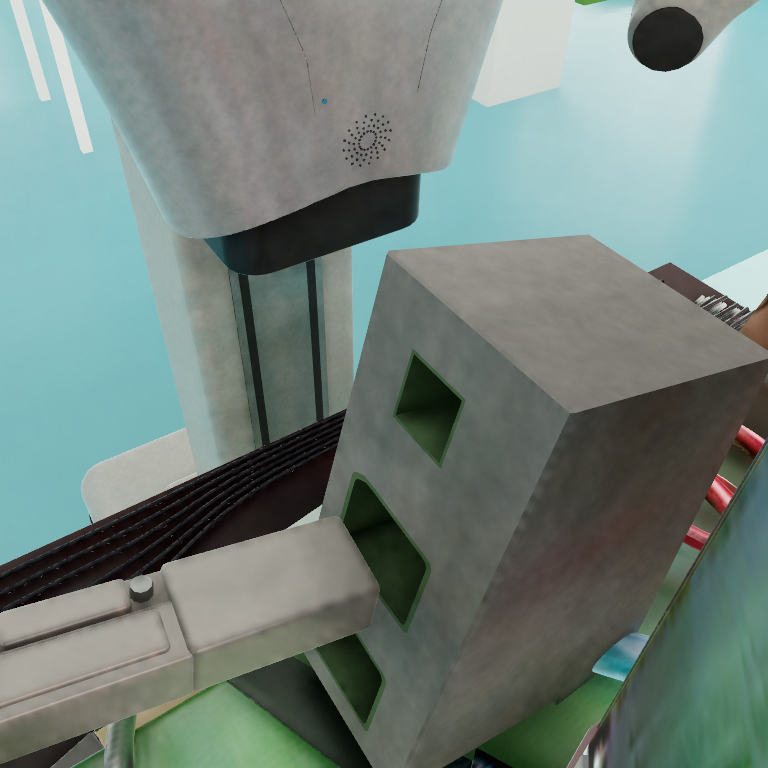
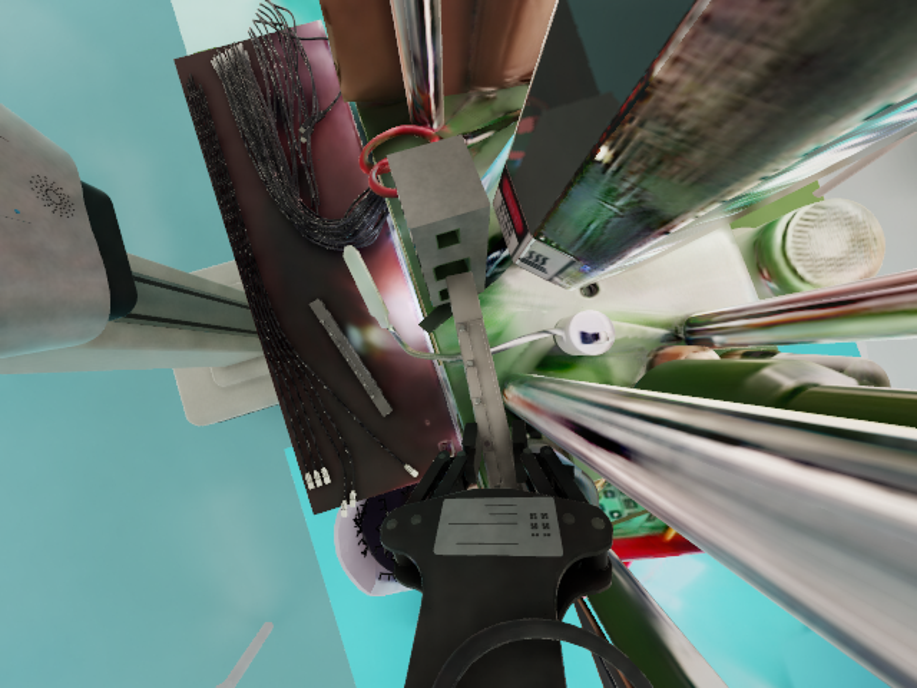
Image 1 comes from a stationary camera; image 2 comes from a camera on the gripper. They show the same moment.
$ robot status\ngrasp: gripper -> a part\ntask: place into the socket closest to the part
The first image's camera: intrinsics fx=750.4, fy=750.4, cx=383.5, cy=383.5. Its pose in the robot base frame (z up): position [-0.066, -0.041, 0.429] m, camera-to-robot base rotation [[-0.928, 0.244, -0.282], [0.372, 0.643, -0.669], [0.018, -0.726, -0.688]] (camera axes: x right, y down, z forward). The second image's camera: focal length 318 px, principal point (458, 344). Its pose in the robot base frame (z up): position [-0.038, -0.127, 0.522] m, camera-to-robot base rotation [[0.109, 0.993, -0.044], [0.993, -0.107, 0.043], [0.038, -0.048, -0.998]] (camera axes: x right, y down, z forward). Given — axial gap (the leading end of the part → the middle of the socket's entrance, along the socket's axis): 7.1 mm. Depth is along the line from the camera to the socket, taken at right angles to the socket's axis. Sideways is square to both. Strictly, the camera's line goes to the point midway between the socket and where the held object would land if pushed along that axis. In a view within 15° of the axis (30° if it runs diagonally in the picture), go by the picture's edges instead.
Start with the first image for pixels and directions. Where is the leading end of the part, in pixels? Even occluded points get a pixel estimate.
(356, 569)
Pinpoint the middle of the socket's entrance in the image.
(380, 548)
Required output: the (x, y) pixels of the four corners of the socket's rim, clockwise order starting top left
(357, 471), (429, 561), (403, 627), (338, 537)
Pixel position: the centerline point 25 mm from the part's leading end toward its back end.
(221, 612)
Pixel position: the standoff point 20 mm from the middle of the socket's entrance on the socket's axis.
(286, 581)
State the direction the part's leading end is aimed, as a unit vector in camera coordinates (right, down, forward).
[0.87, -0.18, 0.45]
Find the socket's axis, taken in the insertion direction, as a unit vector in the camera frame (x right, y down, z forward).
[0.81, -0.17, 0.57]
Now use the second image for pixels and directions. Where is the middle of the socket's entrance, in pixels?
(452, 269)
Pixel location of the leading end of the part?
(458, 277)
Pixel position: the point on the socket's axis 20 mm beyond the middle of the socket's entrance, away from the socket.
(461, 295)
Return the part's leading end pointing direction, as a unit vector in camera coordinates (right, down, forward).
[-0.20, -0.96, 0.21]
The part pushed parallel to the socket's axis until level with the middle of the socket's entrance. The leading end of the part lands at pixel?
(455, 268)
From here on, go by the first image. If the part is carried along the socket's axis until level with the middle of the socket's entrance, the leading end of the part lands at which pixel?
(387, 557)
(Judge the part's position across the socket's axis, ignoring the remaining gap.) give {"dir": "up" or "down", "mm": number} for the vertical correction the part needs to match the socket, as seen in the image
{"dir": "up", "mm": 2.1}
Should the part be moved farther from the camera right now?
Yes
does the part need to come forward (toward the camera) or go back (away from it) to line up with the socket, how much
back, 1.5 mm
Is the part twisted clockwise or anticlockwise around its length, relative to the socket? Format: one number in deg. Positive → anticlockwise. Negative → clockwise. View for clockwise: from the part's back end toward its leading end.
-0.8
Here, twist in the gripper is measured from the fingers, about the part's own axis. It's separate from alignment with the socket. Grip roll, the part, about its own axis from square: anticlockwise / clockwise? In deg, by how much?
11.2 degrees clockwise
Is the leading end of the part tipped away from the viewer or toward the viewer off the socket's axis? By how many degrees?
7.2 degrees toward
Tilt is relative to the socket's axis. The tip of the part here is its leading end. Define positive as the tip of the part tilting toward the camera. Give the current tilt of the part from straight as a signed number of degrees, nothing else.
7.2
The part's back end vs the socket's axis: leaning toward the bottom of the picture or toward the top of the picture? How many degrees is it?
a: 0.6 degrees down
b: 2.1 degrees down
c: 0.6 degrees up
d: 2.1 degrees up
d
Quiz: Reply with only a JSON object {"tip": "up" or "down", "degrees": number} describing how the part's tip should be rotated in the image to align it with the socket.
{"tip": "up", "degrees": 2.1}
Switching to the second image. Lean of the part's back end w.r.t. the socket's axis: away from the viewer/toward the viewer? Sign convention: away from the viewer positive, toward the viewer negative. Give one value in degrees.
4.3
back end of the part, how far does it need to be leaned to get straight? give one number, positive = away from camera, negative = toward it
-4.3°
